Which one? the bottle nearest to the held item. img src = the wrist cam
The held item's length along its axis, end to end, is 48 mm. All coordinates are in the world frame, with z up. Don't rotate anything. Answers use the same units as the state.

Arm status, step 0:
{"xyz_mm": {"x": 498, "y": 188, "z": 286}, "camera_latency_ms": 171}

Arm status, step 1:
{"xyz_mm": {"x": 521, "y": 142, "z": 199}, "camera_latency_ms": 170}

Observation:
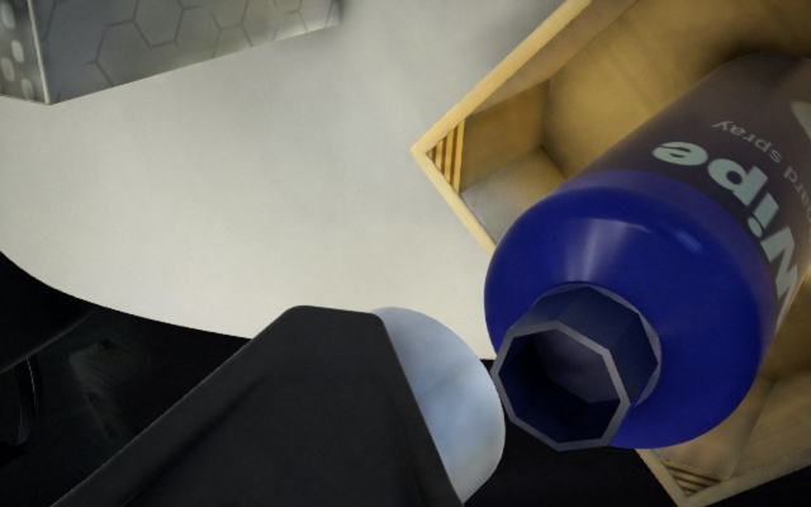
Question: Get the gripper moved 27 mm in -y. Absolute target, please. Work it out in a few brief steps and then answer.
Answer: Now at {"x": 521, "y": 142, "z": 199}
Move by {"x": 0, "y": -27, "z": 0}
x: 521 + 0 = 521
y: 142 - 27 = 115
z: 199 + 0 = 199
Final answer: {"x": 521, "y": 115, "z": 199}
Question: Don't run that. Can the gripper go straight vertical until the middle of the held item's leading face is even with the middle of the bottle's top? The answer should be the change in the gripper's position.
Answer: {"x": 0, "y": 0, "z": -24}
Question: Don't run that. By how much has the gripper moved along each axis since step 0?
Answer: {"x": 23, "y": -46, "z": -87}
